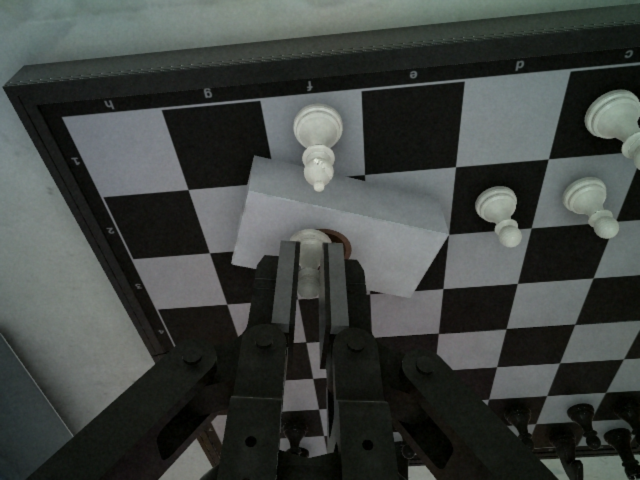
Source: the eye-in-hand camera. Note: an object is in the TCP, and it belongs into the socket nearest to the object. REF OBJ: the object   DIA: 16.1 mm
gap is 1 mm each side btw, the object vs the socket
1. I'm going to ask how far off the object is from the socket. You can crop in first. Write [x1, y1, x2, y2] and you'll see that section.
[210, 190, 370, 350]
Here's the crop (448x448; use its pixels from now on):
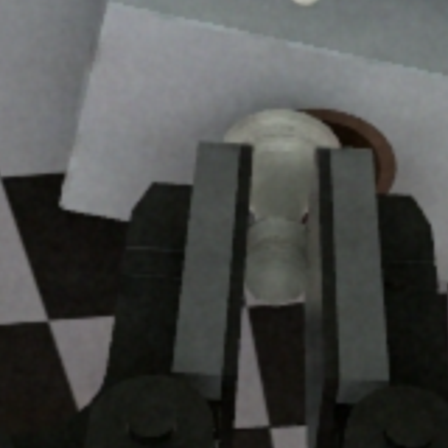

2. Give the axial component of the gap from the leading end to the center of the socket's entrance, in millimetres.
2

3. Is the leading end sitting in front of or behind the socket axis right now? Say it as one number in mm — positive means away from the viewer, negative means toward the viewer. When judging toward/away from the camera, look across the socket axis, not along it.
-6

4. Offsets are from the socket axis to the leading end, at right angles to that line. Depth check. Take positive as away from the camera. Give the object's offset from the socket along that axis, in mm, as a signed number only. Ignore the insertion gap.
-6

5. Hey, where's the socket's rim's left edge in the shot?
(248, 170)

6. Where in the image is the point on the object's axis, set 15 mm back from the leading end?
(278, 232)

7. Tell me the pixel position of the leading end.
(281, 152)

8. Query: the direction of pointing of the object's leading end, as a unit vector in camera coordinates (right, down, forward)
[0.01, -0.67, 0.75]

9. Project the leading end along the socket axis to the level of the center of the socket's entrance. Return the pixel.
(281, 139)

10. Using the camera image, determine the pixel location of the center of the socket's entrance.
(314, 170)

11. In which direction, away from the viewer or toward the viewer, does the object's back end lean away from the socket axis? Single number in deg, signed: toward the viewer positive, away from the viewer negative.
+1

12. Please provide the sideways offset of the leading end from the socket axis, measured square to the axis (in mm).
7
